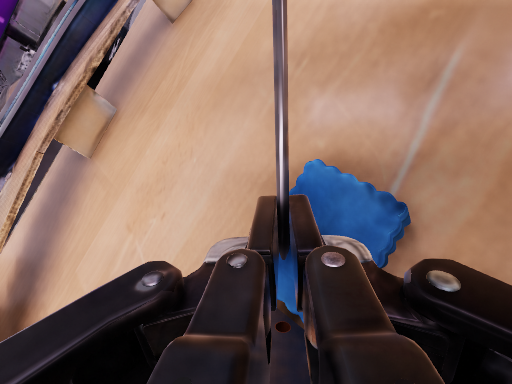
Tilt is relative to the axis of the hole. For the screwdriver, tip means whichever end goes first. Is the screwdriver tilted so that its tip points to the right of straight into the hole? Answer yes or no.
yes
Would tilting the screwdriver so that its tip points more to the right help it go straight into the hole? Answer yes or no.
no
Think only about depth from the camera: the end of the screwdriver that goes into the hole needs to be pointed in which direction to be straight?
Toward the camera
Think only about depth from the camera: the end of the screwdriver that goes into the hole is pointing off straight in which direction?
Away from the camera
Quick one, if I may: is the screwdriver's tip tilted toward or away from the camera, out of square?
Away
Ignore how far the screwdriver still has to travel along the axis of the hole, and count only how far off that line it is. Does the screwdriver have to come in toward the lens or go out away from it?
out
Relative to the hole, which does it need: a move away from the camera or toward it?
away
